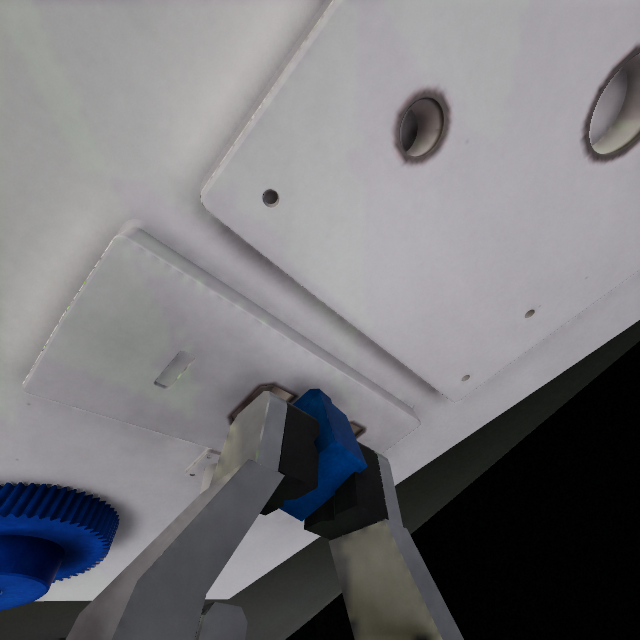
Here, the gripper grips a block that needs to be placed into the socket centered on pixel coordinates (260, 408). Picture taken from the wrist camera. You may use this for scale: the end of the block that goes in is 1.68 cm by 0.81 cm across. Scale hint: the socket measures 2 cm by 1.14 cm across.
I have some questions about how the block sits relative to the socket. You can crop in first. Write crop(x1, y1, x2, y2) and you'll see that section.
crop(190, 320, 390, 520)
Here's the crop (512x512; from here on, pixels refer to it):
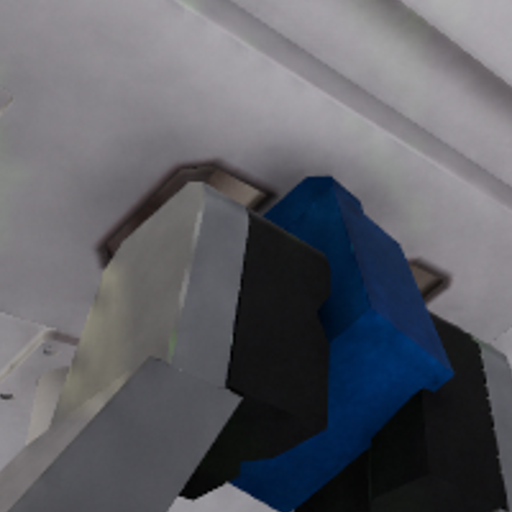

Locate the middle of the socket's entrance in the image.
[180, 226]

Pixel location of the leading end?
[290, 227]

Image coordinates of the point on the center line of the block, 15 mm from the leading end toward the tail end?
[309, 321]

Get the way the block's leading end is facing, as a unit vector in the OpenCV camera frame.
[-0.19, -0.33, 0.93]

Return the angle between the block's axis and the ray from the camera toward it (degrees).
38°

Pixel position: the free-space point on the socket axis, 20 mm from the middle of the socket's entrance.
[183, 385]

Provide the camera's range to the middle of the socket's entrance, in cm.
9.1 cm

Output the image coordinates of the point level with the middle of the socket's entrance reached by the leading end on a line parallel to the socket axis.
[286, 204]

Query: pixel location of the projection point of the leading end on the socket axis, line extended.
[180, 250]

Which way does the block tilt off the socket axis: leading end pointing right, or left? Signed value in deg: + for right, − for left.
1

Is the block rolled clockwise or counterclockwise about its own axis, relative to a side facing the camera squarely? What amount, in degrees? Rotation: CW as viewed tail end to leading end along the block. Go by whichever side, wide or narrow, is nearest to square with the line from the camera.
Counterclockwise, 34°

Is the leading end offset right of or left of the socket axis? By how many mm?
Right, 13.3 mm

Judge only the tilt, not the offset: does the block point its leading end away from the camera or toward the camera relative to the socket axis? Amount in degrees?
Away, 13°

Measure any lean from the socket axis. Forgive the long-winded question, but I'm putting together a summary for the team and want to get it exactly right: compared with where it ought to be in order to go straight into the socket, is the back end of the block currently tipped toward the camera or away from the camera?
Toward

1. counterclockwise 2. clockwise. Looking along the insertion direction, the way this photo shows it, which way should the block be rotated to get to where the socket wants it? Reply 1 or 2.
1

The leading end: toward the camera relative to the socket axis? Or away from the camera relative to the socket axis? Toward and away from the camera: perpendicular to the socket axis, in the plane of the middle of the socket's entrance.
Toward

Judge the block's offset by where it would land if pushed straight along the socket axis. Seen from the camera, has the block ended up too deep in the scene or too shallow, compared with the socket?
Too shallow
